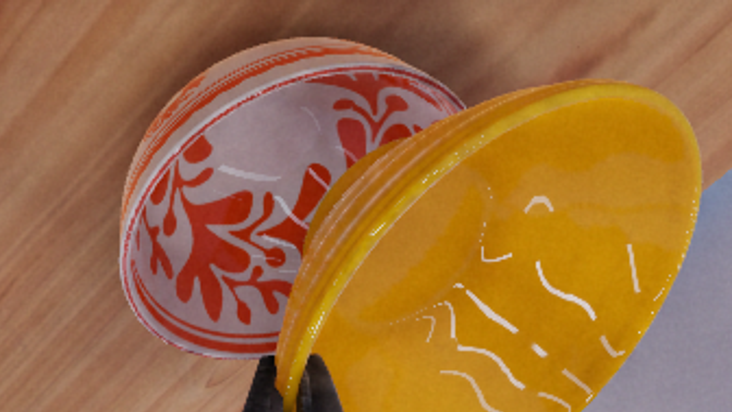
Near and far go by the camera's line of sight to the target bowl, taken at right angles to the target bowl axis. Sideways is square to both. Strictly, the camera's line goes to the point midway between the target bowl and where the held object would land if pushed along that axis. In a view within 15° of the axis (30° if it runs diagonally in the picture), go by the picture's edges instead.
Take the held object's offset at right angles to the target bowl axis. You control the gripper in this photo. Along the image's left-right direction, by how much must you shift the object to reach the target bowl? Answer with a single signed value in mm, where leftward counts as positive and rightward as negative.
+20 mm
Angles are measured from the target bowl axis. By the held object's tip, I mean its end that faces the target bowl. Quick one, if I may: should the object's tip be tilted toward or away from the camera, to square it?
Toward
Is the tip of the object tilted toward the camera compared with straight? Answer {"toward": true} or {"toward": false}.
{"toward": false}
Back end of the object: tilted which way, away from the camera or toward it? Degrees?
Toward the camera, 2°
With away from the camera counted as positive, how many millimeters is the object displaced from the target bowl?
-10 mm
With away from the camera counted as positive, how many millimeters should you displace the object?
10 mm
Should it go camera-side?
No.
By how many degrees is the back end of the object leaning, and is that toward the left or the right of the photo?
12°, toward the right.
